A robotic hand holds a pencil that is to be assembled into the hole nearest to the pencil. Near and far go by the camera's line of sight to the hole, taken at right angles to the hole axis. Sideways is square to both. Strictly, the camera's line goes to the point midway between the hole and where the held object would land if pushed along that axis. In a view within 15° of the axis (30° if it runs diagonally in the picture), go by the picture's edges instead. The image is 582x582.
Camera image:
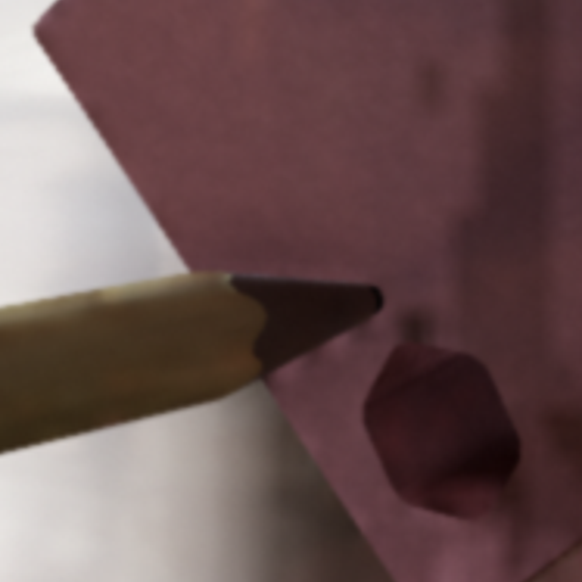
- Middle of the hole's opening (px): (440,431)
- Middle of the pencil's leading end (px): (375,298)
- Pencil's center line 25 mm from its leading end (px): (109,356)
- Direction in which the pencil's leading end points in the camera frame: [0.52, 0.00, 0.85]
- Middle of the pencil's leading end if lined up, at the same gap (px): (425,439)
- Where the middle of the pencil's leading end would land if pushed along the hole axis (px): (390,291)
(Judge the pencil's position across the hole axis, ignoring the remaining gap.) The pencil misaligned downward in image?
No
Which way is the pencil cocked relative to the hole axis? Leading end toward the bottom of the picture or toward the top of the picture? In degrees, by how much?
Down, 8°
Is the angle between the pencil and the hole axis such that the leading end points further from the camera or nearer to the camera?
Further
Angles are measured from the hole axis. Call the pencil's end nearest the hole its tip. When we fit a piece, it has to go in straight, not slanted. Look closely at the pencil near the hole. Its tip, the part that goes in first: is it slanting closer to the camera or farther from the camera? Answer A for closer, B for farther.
B
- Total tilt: 9°
